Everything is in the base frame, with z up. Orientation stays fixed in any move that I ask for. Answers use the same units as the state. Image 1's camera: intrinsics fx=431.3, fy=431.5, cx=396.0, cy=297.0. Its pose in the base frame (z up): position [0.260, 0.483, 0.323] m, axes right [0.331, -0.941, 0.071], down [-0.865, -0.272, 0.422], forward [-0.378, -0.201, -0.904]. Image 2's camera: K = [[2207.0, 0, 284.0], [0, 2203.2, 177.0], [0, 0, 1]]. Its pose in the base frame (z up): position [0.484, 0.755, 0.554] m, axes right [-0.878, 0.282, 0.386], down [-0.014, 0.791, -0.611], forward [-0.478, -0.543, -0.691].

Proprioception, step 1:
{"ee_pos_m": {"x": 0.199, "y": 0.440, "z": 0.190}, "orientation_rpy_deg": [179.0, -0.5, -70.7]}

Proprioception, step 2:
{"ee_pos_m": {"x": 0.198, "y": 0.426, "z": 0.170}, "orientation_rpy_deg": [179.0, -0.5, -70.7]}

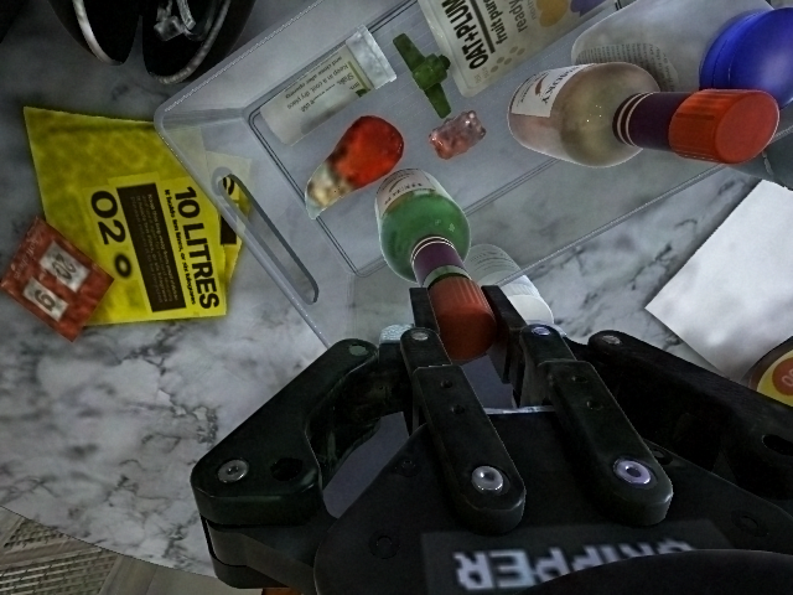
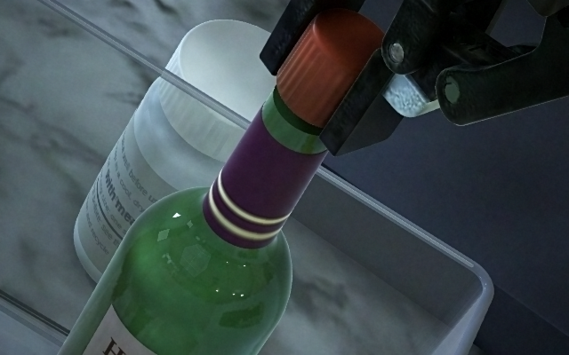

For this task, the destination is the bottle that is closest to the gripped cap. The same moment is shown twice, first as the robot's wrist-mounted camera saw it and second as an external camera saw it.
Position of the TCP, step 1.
{"x": 0.199, "y": 0.440, "z": 0.190}
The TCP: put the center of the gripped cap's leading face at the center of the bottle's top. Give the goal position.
{"x": 0.199, "y": 0.427, "z": 0.167}
